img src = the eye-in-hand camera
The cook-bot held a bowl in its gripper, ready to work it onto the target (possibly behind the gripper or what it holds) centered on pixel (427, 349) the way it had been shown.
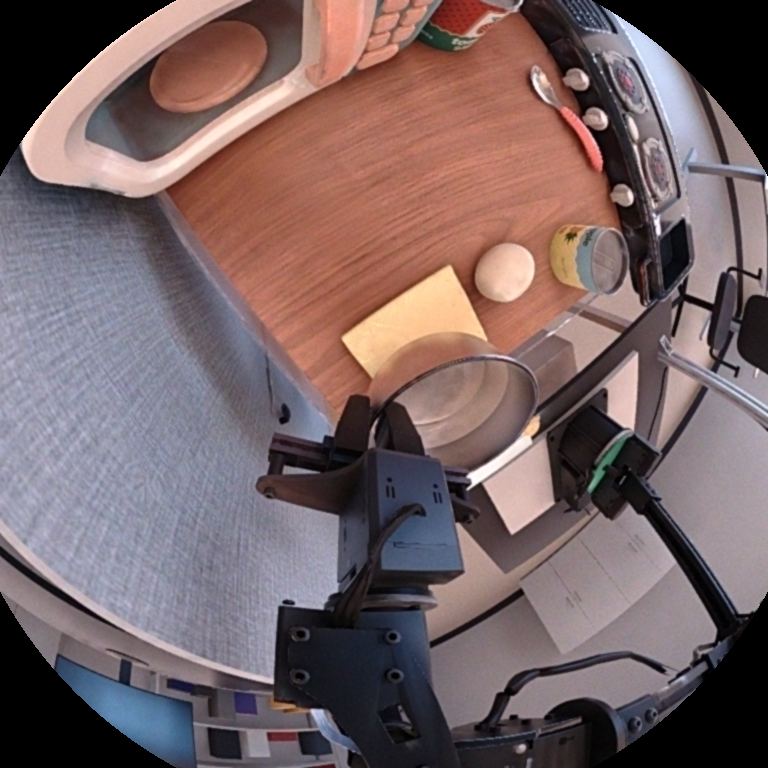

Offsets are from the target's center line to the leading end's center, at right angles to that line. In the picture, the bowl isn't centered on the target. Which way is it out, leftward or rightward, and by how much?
Leftward, 12.7 mm
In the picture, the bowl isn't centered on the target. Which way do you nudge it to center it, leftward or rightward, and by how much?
Rightward, 12.7 mm
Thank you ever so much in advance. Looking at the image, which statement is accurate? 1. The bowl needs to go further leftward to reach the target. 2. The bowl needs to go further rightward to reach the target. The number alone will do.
2
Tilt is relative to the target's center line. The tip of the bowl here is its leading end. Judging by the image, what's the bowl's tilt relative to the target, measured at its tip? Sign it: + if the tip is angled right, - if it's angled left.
2°
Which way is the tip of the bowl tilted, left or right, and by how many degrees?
Right, 2 degrees
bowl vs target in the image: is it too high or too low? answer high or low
low
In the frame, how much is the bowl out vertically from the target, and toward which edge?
10.0 mm, toward the bottom edge
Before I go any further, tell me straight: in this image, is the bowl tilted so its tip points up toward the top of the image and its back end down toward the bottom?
Yes
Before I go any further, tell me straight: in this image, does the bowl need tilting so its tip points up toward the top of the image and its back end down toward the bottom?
No
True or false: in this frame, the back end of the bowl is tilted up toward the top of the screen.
False
